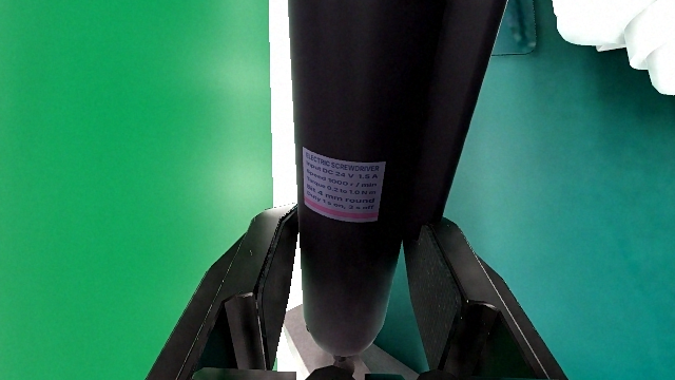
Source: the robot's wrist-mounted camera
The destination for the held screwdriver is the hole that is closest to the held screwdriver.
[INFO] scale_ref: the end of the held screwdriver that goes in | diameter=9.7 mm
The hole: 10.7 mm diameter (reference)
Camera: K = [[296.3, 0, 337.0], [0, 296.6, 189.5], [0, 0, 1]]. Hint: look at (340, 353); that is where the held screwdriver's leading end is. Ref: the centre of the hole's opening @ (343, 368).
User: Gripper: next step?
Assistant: Swing the held screwdriver's back end 8° left and 9° away from the camera, pivoting on its leading end. Move the held screwdriver 6.7 mm towards the camera. Then push it straight in.
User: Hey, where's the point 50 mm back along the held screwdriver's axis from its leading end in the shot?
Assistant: (346, 286)
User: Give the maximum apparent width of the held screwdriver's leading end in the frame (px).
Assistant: 17 px
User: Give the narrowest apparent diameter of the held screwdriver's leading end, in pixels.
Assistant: 17 px
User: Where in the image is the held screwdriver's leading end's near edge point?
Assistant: (341, 361)
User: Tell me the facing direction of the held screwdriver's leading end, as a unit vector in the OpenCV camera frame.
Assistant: [-0.04, 0.83, 0.56]
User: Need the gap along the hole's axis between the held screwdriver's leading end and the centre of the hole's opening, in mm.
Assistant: 1.3 mm
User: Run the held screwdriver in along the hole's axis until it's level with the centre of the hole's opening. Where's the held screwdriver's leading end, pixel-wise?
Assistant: (340, 354)
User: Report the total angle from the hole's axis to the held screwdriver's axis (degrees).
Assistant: 12°
